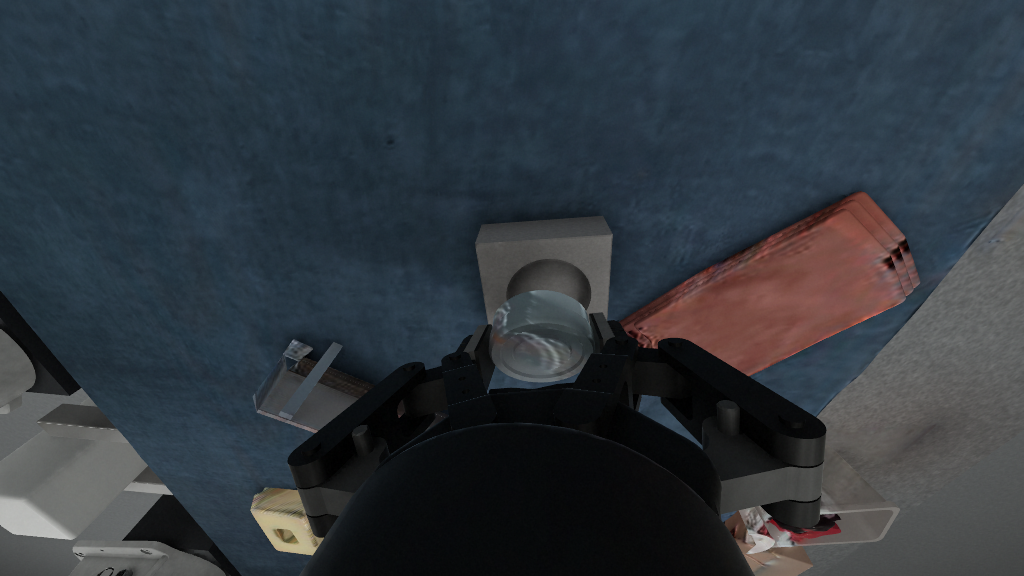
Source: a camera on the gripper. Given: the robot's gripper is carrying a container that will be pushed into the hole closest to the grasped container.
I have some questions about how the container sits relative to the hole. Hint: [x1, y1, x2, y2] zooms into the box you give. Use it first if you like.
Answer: [430, 200, 640, 410]
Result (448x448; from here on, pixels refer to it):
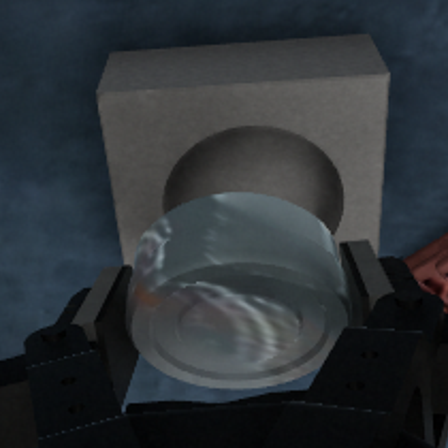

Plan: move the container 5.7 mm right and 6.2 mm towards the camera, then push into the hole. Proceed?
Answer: Not yet. That move goes the wrong way. Swing the container's tail end 12° towards the camera, pivoting on its leading end. Shift the container 5.7 mm right and 6.2 mm away from the camera. Then push it straight in.
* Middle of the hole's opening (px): [252, 206]
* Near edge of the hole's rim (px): [248, 125]
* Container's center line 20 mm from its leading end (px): [238, 325]
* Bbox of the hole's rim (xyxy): [162, 125, 344, 277]
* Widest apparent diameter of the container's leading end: 199 px
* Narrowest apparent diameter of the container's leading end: 129 px
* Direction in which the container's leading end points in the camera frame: [0.02, -0.69, 0.72]
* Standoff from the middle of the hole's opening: 33.8 mm
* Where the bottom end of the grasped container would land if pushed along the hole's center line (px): [232, 190]
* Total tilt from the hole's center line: 13°
